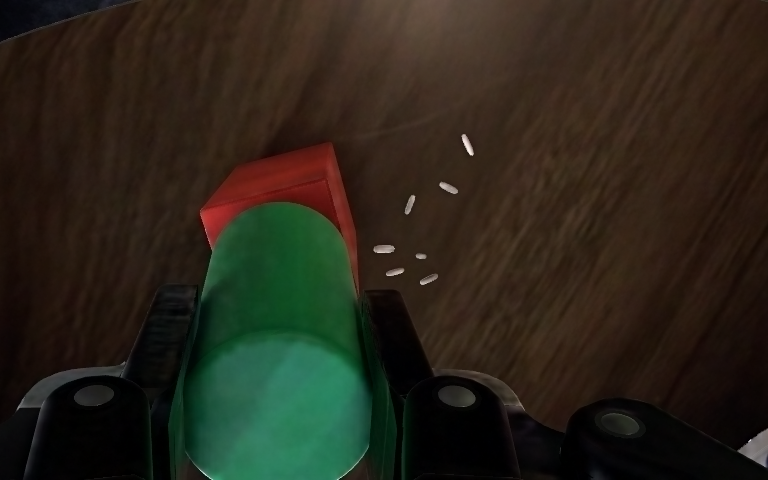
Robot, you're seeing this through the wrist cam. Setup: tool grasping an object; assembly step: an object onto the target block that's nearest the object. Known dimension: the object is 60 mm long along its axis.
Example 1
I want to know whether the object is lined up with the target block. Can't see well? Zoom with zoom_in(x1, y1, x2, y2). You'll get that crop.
zoom_in(40, 70, 420, 450)
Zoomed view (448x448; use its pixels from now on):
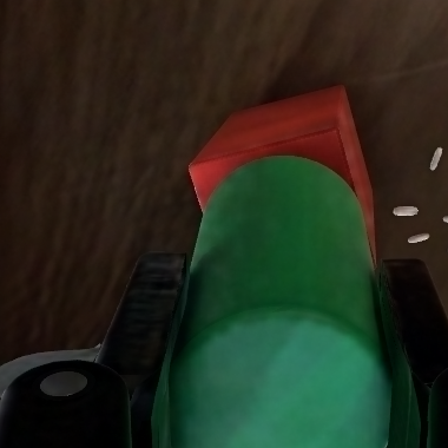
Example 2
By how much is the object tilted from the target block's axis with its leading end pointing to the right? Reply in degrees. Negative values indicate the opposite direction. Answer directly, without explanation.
-6
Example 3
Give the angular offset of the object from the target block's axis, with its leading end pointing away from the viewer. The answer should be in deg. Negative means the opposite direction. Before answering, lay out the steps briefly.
If it were straight, the object would be seen about 17° from end-on
It's seen about 23° from end-on
Its tail end leans 23 - 17 = 6° away from the viewer, so its leading end points toward the viewer
Final answer: -6
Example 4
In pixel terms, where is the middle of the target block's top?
x=283, y=219
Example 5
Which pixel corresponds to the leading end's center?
x=284, y=228
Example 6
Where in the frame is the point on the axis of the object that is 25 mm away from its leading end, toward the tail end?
x=283, y=290
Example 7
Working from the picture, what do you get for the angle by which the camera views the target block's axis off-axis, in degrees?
16
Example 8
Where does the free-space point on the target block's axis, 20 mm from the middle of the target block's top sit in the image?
x=274, y=251
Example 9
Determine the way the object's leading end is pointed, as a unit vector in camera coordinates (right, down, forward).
[-0.12, -0.36, 0.93]
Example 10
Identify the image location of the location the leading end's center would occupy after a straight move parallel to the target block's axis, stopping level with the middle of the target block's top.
x=286, y=219
